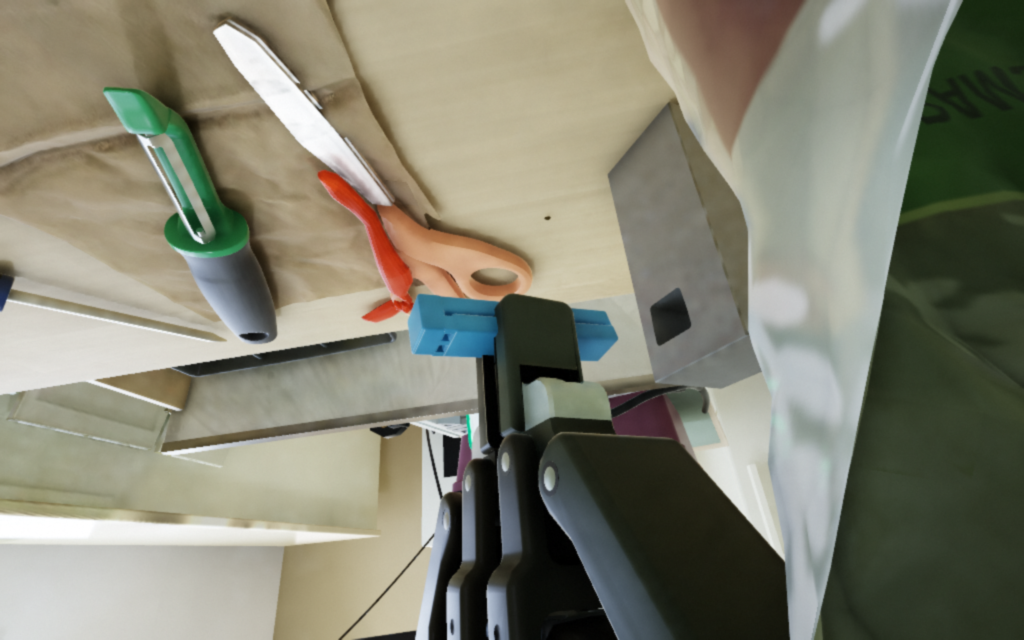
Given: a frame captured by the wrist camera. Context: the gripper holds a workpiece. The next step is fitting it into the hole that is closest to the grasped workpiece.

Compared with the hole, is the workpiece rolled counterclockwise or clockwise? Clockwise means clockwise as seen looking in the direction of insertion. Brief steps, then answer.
Across its leading end, its midline runs from (598, 321) to (610, 351)
Matched to the hole, that would run from (600, 319) to (608, 353)
So it's rolled about 12° counterclockwise
So: Counterclockwise
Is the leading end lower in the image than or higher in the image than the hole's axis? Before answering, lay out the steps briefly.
Leading end at (604, 336), hole at (668, 316)
Gap along the axis ≈ 30.9 mm
Pushed straight in, it lands at (680, 346)
Its miss has a component of 27.5 px toward the bottom of the picture
Scale that way ≈ 2.91 px/mm
Offset = 27.5 / 2.91 = 9.5 mm
So: Lower
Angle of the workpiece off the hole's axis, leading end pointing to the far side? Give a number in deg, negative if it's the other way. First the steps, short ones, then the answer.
Leading end at (604, 336)
50 mm back along its center line: (451, 328)
If it were straight, that would be at (449, 315)
The difference has a component of 2.9 px to the near side
At about 1.1 px/mm, that's 2.9 / 1.1 = 2.6 mm
Its back end leans asin(2.6 / 50) = 3° that way, so its leading end points to the far side
So: 3
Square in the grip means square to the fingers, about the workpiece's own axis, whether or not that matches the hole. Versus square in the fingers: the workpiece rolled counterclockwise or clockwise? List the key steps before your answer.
Across its leading end, its midline runs from (598, 321) to (610, 351)
Square in the fingers, that would run from (599, 319) to (608, 353)
So it's rolled about 11° counterclockwise
So: Counterclockwise
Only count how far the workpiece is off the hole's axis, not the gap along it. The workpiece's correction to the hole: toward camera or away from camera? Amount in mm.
Away from camera, 7.5 mm.
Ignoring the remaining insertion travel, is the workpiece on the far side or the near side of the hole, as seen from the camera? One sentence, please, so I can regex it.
It is on the near side.
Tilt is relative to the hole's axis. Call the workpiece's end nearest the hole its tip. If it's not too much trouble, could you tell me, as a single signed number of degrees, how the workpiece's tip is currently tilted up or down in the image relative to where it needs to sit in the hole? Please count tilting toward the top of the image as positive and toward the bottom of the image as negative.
+4°
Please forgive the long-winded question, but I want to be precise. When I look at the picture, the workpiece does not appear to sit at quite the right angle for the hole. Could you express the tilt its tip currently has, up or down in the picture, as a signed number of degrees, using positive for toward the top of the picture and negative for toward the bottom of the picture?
+4°
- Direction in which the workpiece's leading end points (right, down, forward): [0.89, 0.06, 0.45]
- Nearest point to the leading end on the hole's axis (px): (595, 304)
